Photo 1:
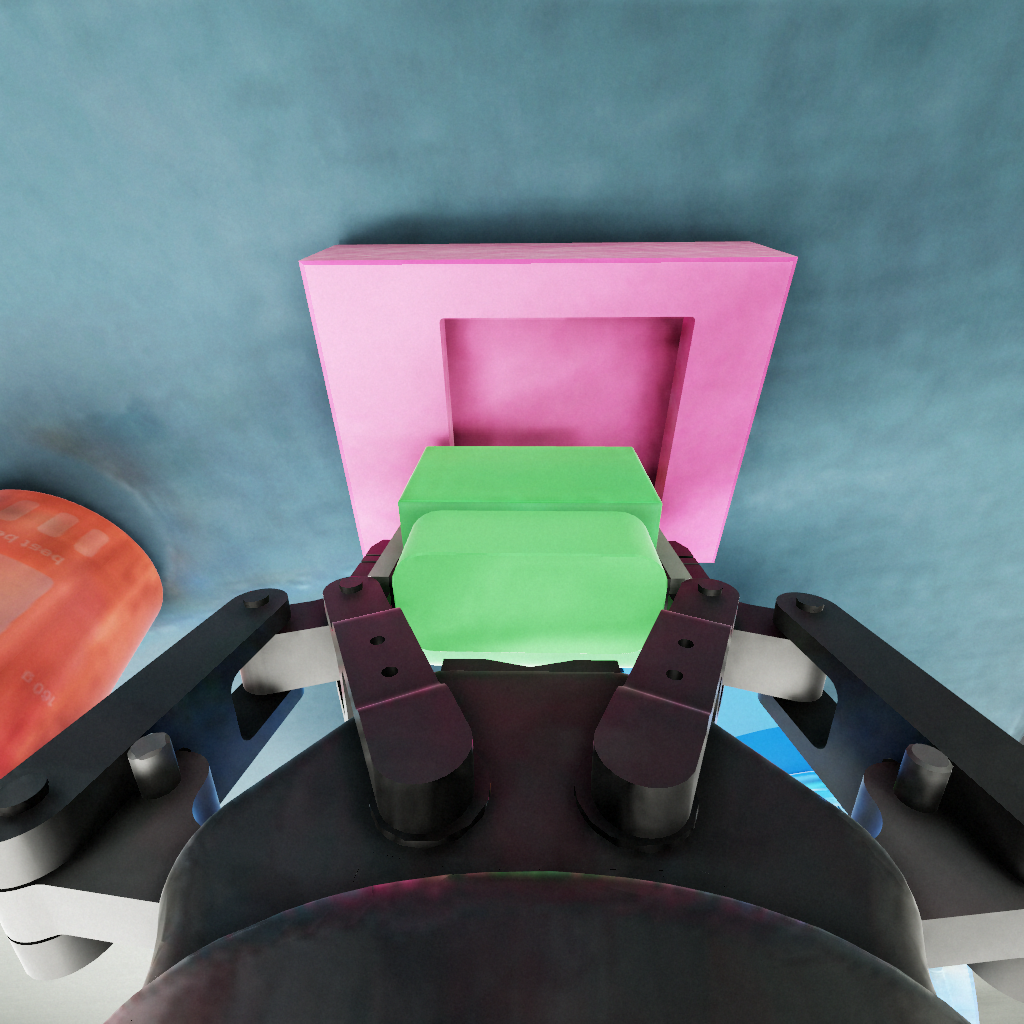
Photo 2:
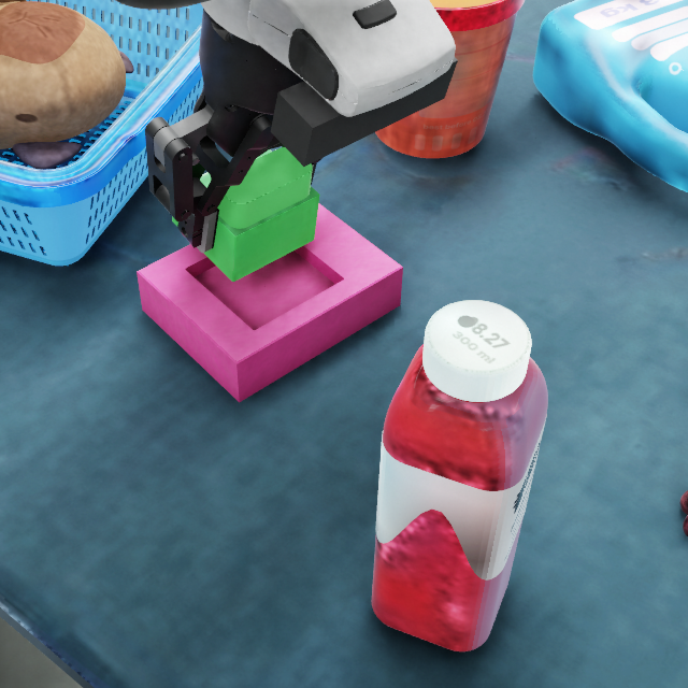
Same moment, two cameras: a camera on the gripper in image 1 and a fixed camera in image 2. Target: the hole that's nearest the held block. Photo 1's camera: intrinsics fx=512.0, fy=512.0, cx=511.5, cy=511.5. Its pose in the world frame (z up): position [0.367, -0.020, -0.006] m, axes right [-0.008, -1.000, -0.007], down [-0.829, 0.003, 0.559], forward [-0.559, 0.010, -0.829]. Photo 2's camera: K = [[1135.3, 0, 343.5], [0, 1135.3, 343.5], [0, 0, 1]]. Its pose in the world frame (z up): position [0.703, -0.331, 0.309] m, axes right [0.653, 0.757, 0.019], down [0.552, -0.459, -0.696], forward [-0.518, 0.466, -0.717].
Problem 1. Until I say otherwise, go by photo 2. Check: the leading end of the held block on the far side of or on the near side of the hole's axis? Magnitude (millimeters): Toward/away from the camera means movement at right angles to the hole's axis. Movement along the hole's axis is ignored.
Far side, 32 mm
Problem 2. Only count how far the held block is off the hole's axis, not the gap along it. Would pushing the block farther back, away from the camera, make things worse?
Yes
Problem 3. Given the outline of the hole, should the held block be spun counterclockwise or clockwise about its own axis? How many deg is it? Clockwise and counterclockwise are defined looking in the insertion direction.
0 degrees
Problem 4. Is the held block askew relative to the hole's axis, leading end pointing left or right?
Left
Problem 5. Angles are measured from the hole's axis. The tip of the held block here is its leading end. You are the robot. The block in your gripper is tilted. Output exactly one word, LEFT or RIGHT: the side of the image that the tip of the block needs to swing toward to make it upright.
RIGHT
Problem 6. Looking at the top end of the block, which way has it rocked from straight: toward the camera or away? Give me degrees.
Toward the camera, 5°
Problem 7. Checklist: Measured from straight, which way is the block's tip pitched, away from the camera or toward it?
The tip is pitched 5° away from the camera.
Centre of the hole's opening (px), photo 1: (561, 434)
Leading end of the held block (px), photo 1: (528, 536)
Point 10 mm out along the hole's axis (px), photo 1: (563, 449)
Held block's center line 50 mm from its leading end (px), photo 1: (528, 641)
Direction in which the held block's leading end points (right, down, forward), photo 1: [0.03, -0.46, 0.89]
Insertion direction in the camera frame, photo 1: [0.01, -0.56, 0.83]
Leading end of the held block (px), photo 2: (243, 230)
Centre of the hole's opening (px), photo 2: (264, 273)
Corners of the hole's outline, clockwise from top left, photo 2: (184, 268), (273, 222), (344, 278), (253, 330)
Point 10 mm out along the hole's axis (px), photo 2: (263, 261)
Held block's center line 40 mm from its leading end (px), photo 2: (246, 180)
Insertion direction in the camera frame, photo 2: [-0.02, 0.70, 0.72]
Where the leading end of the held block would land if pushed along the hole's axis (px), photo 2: (243, 239)
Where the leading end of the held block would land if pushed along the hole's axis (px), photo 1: (527, 523)
